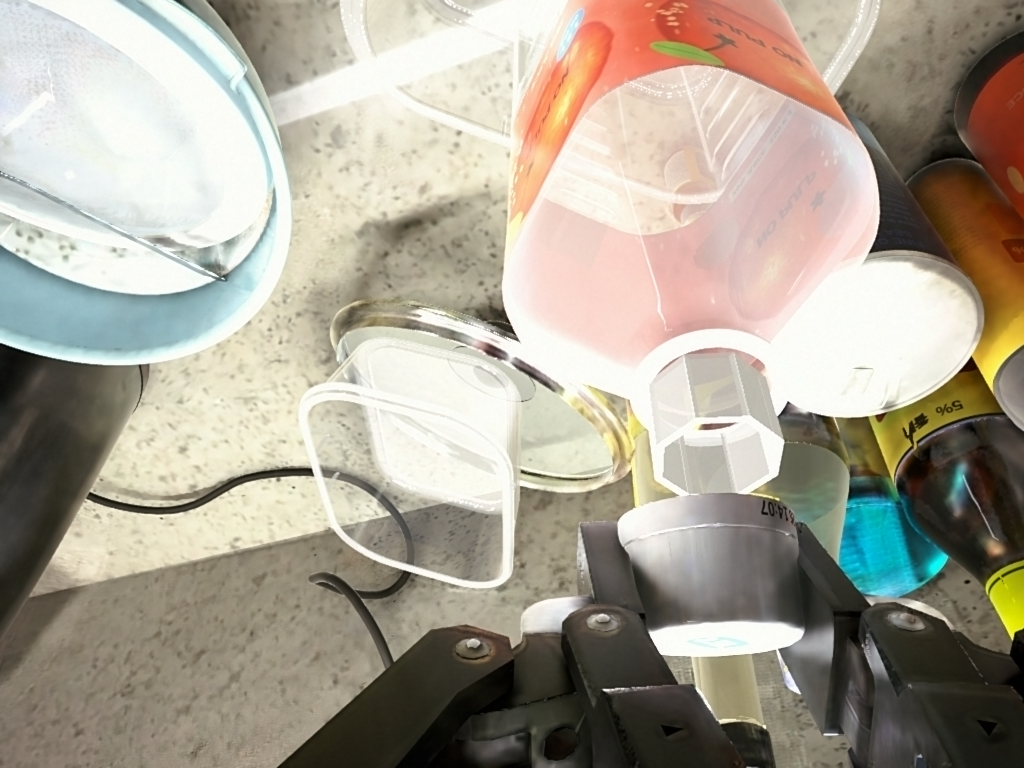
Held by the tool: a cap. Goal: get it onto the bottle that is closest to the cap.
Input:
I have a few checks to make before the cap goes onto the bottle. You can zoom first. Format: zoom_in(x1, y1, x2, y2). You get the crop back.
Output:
zoom_in(500, 350, 880, 730)
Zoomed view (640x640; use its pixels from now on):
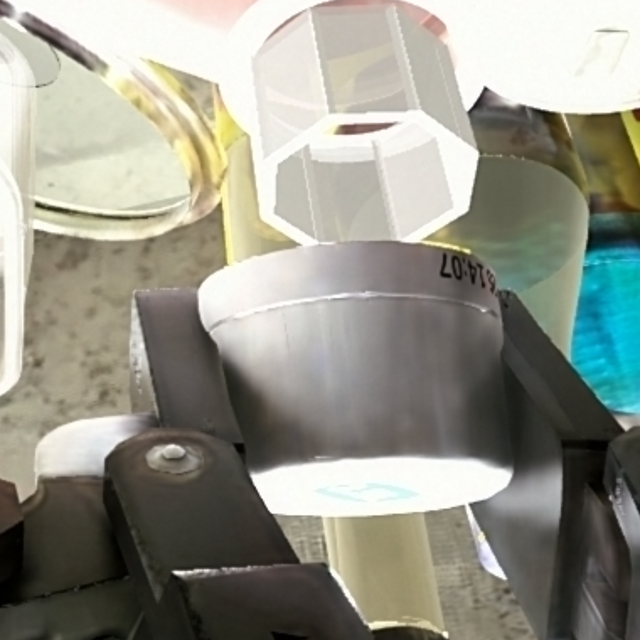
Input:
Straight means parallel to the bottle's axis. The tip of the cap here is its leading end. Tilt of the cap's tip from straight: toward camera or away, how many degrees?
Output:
Toward, 21°
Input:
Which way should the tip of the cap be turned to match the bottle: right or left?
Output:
Left
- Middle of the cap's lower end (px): (343, 285)
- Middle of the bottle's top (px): (366, 186)
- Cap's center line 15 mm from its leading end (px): (359, 425)
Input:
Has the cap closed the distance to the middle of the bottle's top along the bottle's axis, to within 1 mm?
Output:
No
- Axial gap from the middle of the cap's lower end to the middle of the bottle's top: 1.36 cm
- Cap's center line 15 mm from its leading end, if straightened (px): (364, 403)
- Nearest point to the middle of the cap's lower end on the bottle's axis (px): (385, 280)
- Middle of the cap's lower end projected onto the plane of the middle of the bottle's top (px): (327, 191)
